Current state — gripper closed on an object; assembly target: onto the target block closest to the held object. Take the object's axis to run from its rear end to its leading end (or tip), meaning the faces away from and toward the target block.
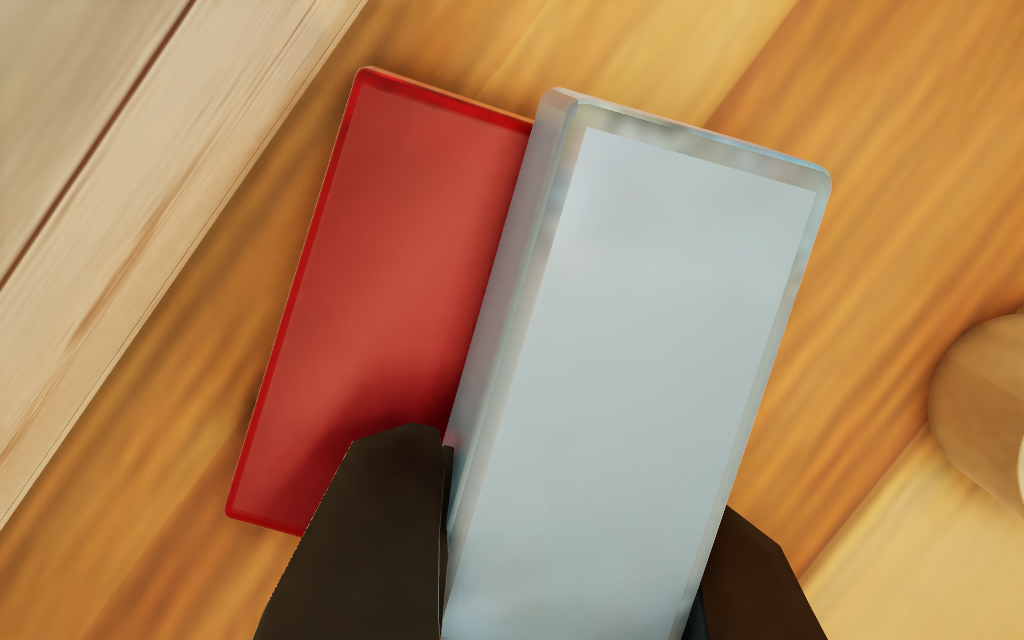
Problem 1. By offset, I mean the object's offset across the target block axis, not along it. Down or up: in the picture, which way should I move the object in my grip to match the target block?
up
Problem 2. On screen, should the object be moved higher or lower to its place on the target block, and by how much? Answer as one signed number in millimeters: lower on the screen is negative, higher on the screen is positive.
+1.4 mm
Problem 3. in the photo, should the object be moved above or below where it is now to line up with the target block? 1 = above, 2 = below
1
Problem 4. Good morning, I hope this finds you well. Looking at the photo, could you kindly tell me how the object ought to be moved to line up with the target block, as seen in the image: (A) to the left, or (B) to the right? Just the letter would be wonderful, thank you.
A
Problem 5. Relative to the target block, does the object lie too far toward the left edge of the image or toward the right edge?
It lies too far toward the right edge.
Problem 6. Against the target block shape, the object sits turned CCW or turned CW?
CCW
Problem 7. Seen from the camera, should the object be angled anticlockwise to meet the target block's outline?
No
